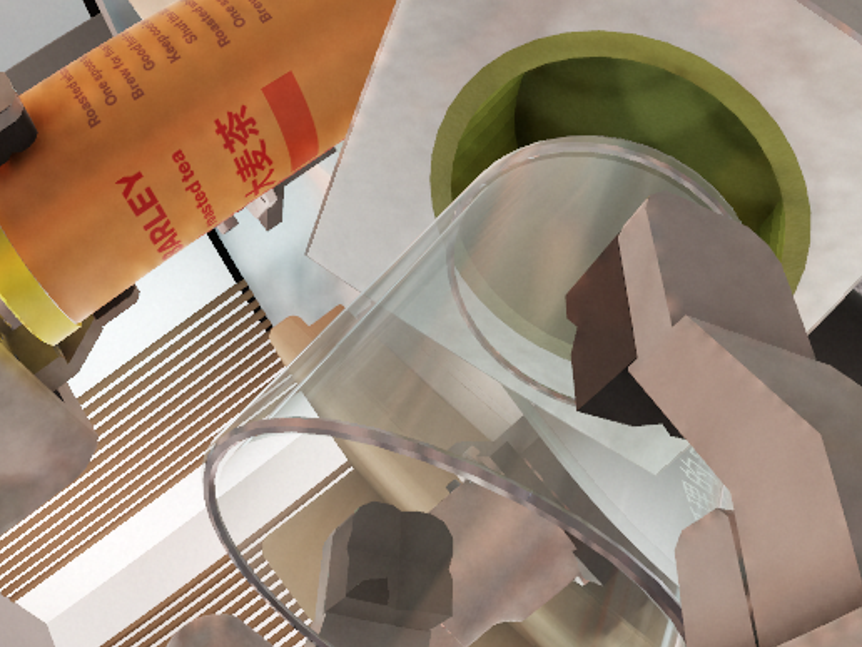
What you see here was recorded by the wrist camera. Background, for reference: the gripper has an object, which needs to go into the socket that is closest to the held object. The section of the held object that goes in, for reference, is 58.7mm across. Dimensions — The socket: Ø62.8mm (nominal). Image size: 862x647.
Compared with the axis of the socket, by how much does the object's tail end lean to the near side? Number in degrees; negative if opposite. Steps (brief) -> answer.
If it were straight, the object would be seen about 38° from end-on
It's seen about 38° from end-on
Its tail end leans 38 - 38 = 0°
=> 0
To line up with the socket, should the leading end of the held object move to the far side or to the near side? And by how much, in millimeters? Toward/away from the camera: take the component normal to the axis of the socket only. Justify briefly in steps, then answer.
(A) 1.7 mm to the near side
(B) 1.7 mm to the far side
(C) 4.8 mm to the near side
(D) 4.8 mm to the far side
Leading end at (603, 277), socket at (610, 223)
Gap along the axis ≈ 9.0 mm
Pushed straight in, it lands at (616, 250)
Its miss has a component of 21.6 px to the far side
Scale that way ≈ 4.5 px/mm
Offset = 21.6 / 4.5 = 4.8 mm
=> C
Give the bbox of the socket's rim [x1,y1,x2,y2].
[451, 57, 785, 358]
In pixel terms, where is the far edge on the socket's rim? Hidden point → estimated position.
(556, 338)
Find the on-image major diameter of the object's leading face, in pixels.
311
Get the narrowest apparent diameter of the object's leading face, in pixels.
251
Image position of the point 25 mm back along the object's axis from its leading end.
(559, 369)
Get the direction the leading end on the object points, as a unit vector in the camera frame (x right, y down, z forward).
[0.38, -0.44, 0.82]
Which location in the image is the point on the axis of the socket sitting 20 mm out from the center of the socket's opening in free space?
(578, 286)
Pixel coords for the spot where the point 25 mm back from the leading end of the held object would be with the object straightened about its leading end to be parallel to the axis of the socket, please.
(559, 370)
